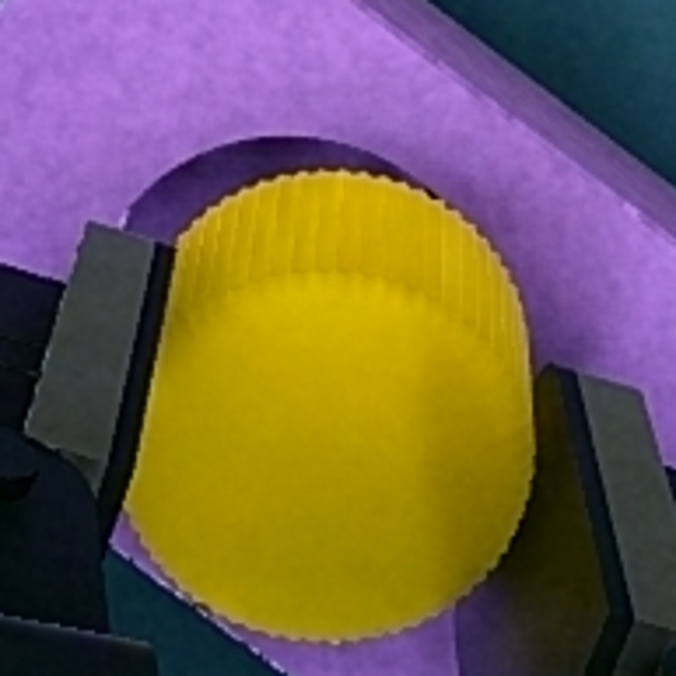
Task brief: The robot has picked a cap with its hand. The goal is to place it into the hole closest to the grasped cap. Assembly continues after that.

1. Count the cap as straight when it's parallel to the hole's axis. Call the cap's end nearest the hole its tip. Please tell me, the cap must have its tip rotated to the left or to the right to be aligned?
To the right.
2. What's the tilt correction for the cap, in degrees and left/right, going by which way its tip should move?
6° right
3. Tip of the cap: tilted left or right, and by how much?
Left by 6°
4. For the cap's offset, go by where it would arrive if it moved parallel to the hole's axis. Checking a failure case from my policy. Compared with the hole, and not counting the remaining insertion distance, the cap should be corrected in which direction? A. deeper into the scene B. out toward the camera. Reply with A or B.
A
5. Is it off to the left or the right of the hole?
right
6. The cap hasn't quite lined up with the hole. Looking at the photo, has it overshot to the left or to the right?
It has overshot to the right.
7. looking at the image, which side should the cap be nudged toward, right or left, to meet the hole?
left
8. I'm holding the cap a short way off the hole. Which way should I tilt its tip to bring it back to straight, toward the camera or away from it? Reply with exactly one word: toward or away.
away
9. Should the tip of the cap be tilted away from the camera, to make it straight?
Yes
